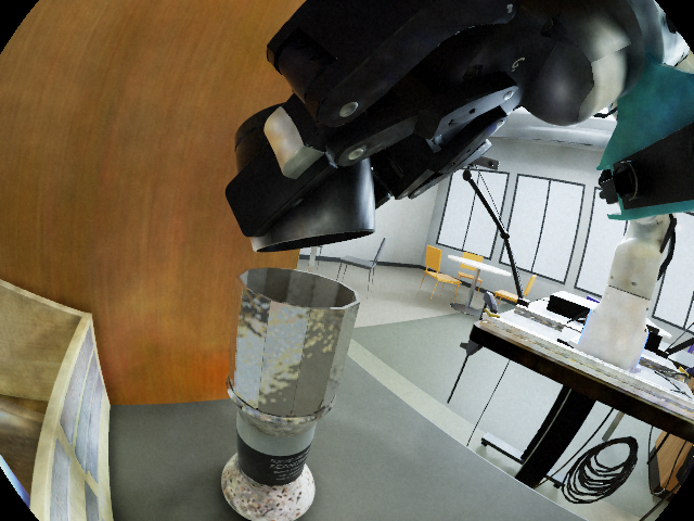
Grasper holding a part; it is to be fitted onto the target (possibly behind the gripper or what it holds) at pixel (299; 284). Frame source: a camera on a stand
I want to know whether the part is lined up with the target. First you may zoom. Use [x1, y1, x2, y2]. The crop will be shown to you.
[180, 150, 400, 370]
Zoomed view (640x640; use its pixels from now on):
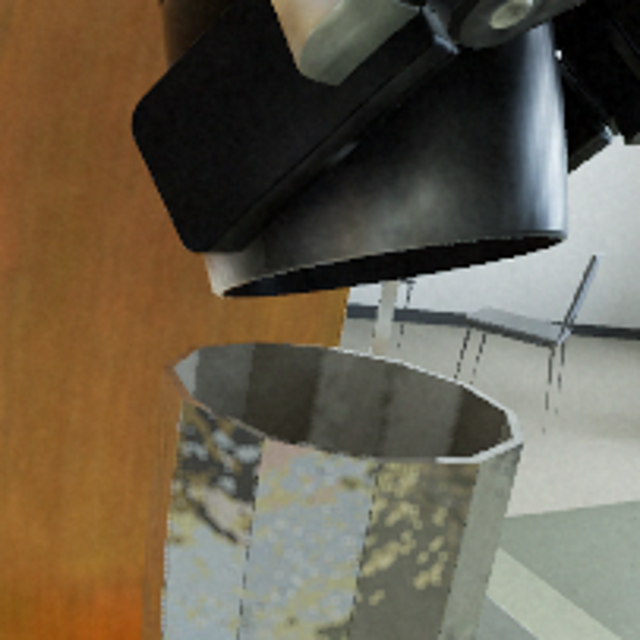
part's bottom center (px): (392, 270)
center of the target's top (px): (347, 390)
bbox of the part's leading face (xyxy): [214, 235, 569, 302]
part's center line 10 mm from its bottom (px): (381, 202)
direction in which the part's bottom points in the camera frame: [0.17, 0.99, 0.00]
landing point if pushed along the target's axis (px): (371, 380)
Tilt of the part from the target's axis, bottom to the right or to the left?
right
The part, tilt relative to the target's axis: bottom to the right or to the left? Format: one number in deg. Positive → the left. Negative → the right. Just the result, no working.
-20.8
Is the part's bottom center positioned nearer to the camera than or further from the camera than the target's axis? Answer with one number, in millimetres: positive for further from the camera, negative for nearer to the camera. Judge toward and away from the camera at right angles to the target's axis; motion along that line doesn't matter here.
7.6
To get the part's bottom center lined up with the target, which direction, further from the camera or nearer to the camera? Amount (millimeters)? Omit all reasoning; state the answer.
7.6 mm nearer
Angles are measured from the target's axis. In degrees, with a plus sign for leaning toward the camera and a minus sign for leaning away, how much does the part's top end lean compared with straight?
-12.8°
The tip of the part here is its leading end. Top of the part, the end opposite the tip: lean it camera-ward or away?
Camera-ward
